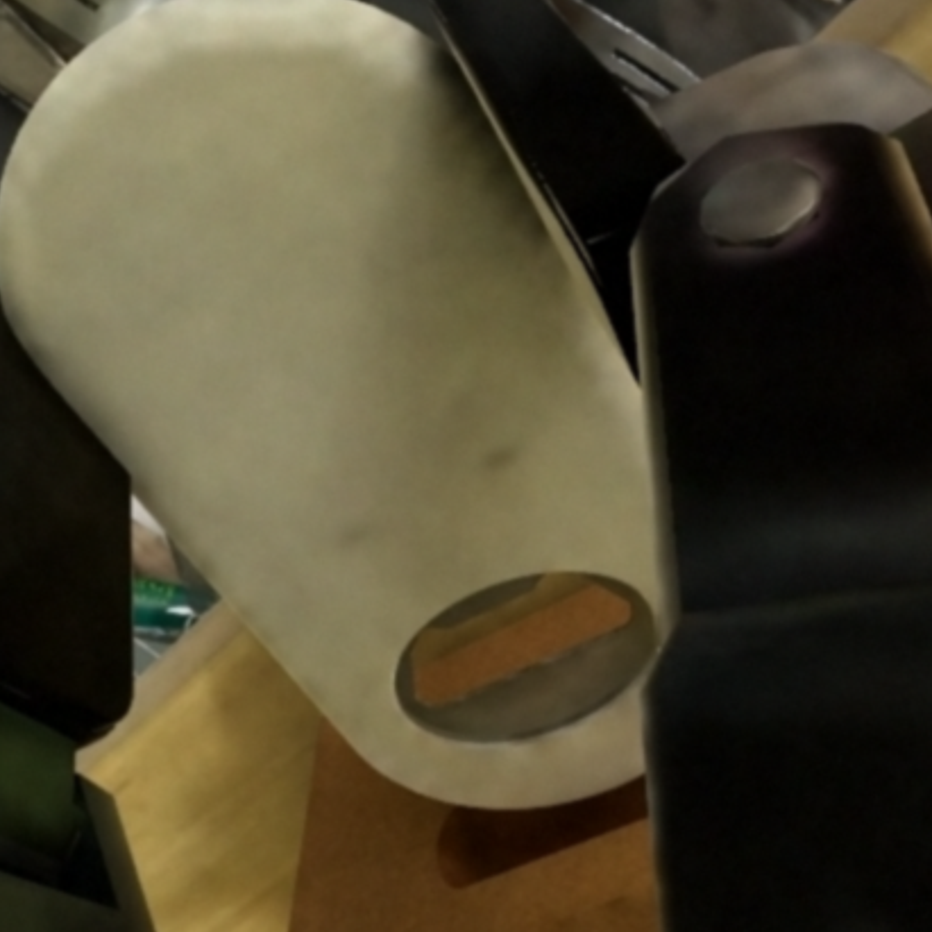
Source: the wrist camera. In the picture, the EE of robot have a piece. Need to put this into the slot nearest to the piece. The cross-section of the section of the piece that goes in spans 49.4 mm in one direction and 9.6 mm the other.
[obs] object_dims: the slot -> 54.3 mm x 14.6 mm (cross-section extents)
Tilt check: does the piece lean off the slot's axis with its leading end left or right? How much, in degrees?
left, 2°
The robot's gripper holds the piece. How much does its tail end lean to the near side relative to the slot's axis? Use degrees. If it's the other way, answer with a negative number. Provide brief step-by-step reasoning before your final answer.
Leading end at (608, 772)
50 mm back along its center line: (426, 500)
If it were straight, that would be at (394, 489)
The difference has a component of 24.5 px to the near side
At about 3.8 px/mm, that's 24.5 / 3.8 = 6.4 mm
Its tail end leans asin(6.4 / 50) = 7° that way, so its leading end points to the far side
Answer: +7
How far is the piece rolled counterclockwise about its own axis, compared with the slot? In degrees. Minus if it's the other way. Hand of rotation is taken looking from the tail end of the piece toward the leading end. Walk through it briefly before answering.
Across its leading end, its midline runs from (548, 796) to (669, 747)
Matched to the slot, that would run from (547, 792) to (671, 751)
So it's rolled about 4° counterclockwise
Answer: +4
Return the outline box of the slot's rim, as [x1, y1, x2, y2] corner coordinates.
[436, 677, 820, 883]
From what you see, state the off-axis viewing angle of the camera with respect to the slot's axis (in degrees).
46°
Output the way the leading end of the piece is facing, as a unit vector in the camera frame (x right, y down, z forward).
[0.51, 0.74, 0.44]
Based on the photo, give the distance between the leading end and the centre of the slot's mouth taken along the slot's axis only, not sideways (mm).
1.8 mm
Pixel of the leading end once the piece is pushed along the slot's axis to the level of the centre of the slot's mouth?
(614, 780)
